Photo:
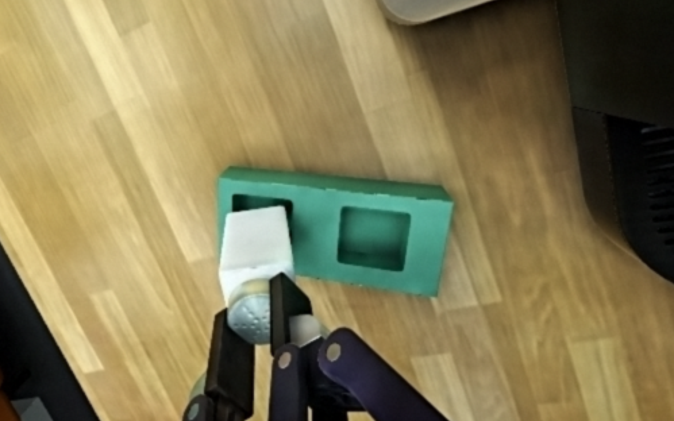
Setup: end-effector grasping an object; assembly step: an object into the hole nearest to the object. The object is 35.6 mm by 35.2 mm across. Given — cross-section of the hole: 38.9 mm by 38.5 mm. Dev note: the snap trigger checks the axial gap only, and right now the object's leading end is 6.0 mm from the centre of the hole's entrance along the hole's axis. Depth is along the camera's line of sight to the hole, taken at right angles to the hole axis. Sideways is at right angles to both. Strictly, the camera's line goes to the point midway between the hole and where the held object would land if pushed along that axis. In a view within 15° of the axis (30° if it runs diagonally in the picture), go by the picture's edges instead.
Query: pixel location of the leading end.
x=259, y=232
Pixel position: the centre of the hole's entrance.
x=261, y=224
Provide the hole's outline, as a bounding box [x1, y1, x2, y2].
[231, 193, 293, 255]
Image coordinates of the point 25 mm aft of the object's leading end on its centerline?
x=260, y=259
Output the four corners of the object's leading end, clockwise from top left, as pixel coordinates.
x=225, y=212, x=284, y=203, x=291, y=250, x=236, y=258
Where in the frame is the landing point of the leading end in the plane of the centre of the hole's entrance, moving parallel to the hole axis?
x=261, y=227
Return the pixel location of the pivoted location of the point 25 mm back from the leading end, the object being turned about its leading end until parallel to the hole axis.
x=248, y=254
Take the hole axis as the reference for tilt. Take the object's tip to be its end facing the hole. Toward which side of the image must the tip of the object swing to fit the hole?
Right
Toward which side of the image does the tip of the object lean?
Left
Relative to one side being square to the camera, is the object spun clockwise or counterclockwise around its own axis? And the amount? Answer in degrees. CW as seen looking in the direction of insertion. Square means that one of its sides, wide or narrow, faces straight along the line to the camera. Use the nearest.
8° counterclockwise
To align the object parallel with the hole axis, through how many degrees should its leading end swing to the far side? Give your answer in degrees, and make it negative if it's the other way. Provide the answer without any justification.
+1
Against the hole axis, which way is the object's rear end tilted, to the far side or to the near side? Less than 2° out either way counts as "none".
none
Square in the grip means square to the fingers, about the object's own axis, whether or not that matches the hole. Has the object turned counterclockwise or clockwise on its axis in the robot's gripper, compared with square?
clockwise
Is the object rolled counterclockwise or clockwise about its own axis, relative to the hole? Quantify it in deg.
9° counterclockwise
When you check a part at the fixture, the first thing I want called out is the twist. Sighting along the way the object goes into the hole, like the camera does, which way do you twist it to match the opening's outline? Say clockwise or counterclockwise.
clockwise
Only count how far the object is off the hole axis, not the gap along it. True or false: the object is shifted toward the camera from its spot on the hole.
False
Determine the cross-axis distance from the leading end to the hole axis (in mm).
2
